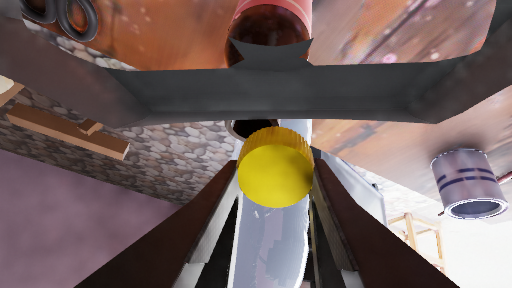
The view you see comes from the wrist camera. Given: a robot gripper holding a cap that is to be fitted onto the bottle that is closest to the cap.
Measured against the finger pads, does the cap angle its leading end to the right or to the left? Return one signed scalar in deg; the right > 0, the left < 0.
0
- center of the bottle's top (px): (251, 127)
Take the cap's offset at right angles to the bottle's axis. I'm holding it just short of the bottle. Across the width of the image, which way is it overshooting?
To the right.
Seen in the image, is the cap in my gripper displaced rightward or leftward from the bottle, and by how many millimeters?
Rightward, 12.6 mm
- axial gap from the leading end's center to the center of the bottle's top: 13.5 mm
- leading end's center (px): (275, 159)
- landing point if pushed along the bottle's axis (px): (278, 135)
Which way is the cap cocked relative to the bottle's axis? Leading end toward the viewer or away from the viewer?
away
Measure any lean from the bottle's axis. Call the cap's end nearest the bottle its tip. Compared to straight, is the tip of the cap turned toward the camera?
No
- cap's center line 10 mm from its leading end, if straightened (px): (273, 179)
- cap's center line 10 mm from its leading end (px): (275, 172)
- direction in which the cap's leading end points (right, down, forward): [0.09, -0.46, 0.89]
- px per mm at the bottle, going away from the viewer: 1.4
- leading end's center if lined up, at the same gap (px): (247, 151)
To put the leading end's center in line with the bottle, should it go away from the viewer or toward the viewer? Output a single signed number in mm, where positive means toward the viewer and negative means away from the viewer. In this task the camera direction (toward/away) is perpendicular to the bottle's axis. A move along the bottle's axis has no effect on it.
+2.8
